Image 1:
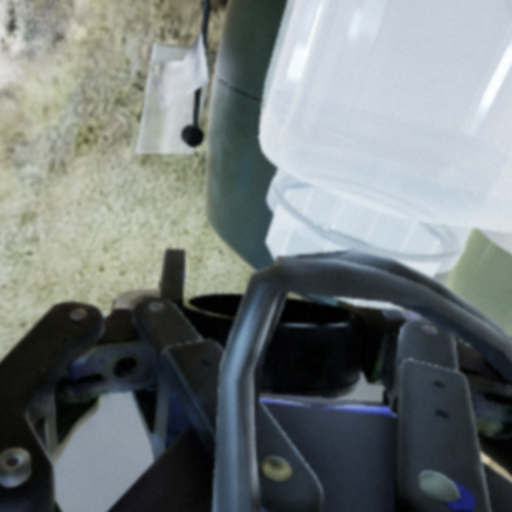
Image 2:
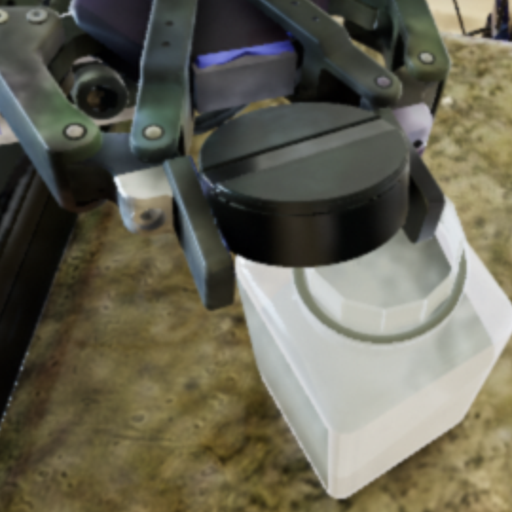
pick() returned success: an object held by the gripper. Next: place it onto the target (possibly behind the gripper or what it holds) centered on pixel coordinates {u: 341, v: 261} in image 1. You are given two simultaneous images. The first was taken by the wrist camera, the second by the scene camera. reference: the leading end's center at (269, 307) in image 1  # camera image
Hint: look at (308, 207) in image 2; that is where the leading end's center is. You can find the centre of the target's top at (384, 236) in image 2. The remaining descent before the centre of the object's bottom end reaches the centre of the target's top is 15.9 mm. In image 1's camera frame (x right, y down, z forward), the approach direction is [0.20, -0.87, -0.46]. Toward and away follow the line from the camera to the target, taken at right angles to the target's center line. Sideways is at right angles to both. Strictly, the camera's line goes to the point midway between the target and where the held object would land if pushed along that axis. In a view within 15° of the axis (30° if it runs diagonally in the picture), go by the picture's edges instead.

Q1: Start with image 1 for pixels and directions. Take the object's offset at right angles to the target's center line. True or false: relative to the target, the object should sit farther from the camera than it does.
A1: True
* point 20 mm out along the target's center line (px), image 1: (320, 312)
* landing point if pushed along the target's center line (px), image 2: (310, 234)
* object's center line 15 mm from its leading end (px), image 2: (305, 161)
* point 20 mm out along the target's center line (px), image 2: (388, 203)
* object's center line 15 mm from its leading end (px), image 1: (266, 355)
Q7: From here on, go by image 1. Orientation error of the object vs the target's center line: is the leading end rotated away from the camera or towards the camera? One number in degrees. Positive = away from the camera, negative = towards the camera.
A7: 22
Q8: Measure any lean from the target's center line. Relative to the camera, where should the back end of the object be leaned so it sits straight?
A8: Away from the camera
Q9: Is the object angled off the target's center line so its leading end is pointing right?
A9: no
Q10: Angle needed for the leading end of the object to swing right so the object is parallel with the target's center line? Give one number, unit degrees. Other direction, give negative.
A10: 17
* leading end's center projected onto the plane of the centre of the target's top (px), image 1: (284, 264)
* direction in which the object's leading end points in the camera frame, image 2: [-0.03, 0.85, 0.53]
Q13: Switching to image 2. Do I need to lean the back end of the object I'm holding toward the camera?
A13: Yes.
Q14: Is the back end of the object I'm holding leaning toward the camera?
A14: No.
